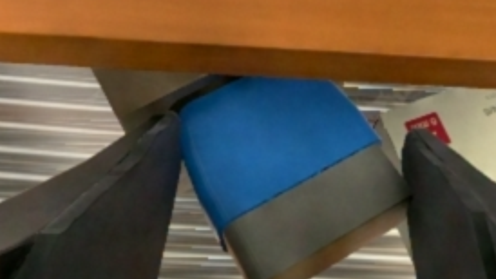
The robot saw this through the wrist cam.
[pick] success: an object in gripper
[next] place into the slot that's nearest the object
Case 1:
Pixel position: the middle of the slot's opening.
(247, 82)

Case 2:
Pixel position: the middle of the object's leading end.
(239, 95)

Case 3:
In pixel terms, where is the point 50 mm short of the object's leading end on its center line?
(335, 246)

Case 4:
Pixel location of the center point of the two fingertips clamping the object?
(293, 115)

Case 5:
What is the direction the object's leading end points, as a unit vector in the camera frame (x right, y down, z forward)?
[-0.51, -0.72, 0.48]

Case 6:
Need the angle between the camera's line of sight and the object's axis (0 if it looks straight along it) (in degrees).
59°

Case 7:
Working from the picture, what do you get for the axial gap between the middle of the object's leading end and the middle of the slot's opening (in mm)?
2 mm

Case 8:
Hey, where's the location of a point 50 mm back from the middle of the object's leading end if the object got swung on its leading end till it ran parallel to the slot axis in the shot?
(337, 252)

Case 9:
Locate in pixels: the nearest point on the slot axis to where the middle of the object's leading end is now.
(251, 87)

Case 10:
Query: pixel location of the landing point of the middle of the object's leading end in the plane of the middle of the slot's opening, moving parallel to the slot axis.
(236, 90)

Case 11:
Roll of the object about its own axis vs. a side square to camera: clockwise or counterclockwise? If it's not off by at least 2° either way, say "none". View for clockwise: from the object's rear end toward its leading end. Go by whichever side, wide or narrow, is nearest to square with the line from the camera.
Clockwise

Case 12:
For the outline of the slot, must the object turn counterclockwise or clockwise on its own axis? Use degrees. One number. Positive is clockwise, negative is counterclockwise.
0

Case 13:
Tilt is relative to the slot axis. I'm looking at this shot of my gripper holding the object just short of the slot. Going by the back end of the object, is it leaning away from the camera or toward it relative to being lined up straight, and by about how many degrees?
Toward the camera, 10°
